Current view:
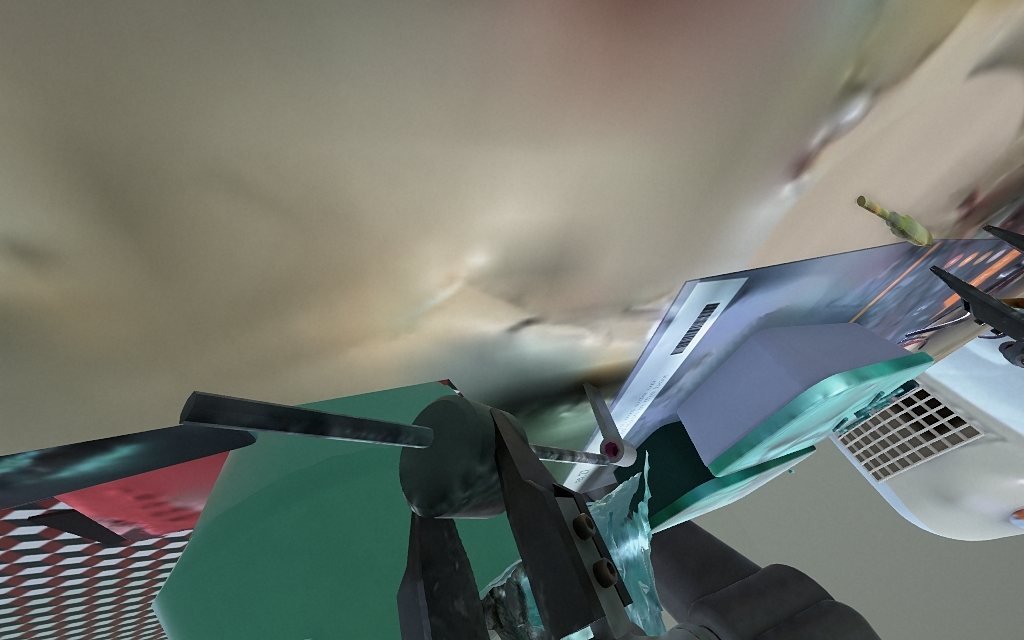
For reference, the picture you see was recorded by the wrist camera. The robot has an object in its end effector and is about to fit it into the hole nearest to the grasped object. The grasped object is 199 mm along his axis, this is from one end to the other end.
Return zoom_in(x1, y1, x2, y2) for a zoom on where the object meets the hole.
zoom_in(550, 400, 650, 500)
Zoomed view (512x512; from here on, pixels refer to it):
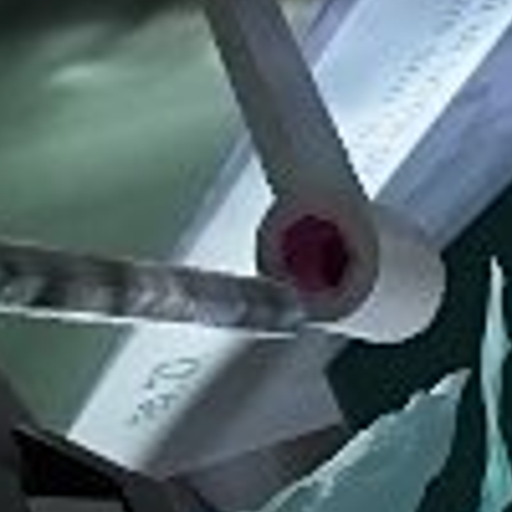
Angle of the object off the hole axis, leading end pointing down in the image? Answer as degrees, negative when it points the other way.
0.2
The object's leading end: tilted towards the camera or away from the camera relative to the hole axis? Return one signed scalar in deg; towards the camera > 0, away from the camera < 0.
1.8
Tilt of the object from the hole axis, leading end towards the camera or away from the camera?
towards
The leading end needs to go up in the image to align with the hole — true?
yes
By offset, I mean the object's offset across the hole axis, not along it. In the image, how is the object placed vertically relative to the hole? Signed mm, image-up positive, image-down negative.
-7.4 mm
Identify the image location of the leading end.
(280, 310)
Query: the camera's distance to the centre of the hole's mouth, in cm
25.0 cm
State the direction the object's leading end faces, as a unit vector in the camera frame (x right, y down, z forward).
[0.61, 0.38, 0.69]
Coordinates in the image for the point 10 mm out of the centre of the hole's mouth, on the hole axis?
(282, 242)
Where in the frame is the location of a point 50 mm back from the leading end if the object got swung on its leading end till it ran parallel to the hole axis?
(69, 257)
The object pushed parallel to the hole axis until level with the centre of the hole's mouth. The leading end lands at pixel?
(321, 321)
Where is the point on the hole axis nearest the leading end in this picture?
(274, 240)
